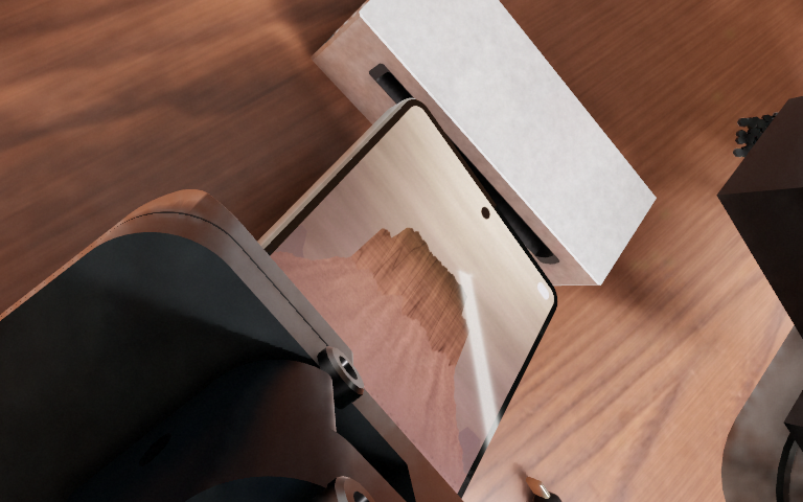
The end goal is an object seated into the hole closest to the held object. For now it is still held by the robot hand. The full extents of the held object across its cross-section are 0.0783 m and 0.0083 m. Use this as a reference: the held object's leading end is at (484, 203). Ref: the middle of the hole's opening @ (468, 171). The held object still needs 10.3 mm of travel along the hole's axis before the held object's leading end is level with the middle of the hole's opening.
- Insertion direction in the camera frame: [0.58, -0.74, 0.34]
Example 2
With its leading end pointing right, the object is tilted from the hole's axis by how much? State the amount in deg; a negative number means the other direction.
-1.2
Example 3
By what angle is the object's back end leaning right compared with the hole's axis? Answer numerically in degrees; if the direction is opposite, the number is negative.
1.2
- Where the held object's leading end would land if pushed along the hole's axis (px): (503, 178)
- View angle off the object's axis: 44.9°
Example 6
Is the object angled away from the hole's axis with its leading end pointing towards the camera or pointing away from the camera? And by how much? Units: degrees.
Away, 17.6°
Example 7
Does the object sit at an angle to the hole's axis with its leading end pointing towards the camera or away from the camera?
Away
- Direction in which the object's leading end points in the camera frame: [0.48, -0.63, 0.61]
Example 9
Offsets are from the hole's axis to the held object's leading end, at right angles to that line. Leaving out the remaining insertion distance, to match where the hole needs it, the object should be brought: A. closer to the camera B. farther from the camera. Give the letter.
B
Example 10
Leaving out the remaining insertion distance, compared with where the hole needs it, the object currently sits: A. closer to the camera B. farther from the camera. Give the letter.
A
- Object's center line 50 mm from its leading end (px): (401, 322)
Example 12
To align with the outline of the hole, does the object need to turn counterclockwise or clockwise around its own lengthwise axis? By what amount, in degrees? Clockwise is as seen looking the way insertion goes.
Counterclockwise, 3.5°
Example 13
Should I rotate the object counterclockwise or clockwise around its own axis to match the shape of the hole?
Counterclockwise
